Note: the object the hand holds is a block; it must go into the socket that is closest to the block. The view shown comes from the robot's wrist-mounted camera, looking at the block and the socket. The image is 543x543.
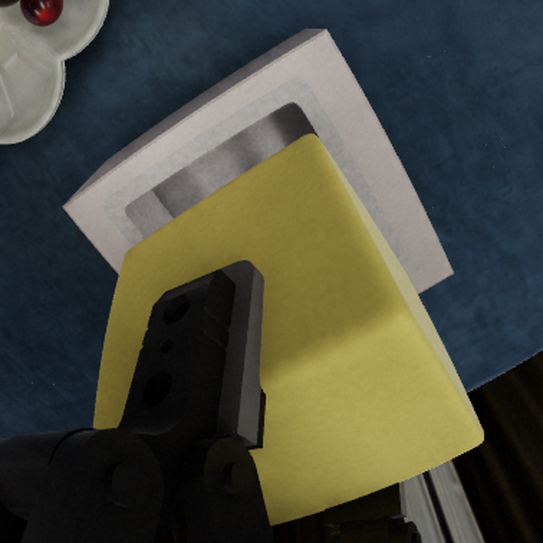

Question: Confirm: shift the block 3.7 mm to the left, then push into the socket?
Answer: Not yet. Swing the block's tail end 3 degrees to the left and 9 degrees toward the viewer, pivoting on its leading end. Twist it 2 degrees clockwise, as seen from its tail end. Then make that move, and slide it straight in.

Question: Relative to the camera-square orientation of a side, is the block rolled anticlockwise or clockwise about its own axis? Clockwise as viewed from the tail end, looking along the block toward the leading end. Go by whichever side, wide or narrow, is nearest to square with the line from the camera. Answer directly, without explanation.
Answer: anticlockwise

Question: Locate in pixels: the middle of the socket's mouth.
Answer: (261, 237)

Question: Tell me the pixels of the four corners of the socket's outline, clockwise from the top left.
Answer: (120, 209), (294, 96), (391, 261), (235, 344)

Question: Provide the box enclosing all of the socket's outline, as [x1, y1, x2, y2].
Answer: [120, 96, 391, 344]

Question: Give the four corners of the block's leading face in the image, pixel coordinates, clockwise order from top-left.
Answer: (122, 251), (311, 126), (407, 276), (249, 360)

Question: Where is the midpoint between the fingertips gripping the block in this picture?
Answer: (304, 363)

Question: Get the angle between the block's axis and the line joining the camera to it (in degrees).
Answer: 41 degrees

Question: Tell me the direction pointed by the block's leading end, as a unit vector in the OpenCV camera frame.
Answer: [-0.11, -0.52, 0.84]

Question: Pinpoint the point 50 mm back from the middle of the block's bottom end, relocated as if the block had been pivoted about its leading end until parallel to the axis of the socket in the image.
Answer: (284, 375)

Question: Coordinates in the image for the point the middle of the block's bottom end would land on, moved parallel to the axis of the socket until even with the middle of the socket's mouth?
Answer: (271, 236)
